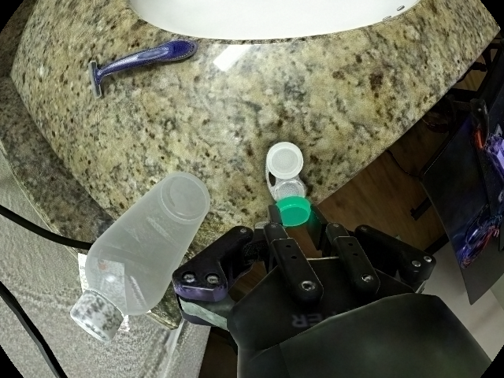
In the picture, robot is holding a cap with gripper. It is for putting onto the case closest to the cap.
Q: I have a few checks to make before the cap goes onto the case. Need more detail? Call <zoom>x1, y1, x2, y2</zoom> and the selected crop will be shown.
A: <zoom>230, 150, 330, 250</zoom>
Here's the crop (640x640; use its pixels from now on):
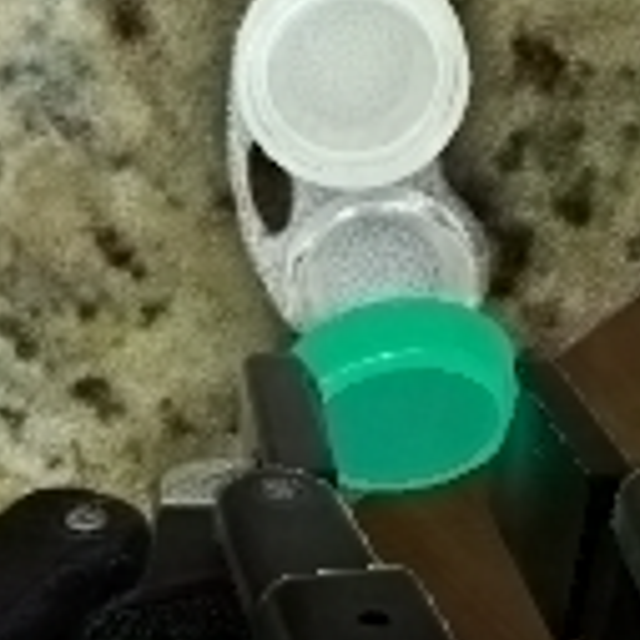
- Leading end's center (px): (396, 376)
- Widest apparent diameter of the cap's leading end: 236 px
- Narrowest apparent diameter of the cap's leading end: 145 px
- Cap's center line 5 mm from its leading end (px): (401, 406)
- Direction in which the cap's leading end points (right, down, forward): [0.01, -0.72, 0.70]
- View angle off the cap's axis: 52°
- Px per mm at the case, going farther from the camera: 6.3
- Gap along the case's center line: 16.7 mm
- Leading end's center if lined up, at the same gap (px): (392, 351)
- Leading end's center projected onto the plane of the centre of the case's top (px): (387, 315)
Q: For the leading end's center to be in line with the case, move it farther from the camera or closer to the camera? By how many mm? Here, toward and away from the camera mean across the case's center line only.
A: Closer, 3.8 mm
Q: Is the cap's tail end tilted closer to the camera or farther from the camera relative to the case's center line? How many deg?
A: Farther, 20°
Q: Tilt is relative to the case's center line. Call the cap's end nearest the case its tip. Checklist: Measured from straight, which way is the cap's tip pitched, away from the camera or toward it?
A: The tip is pitched 20° toward the camera.
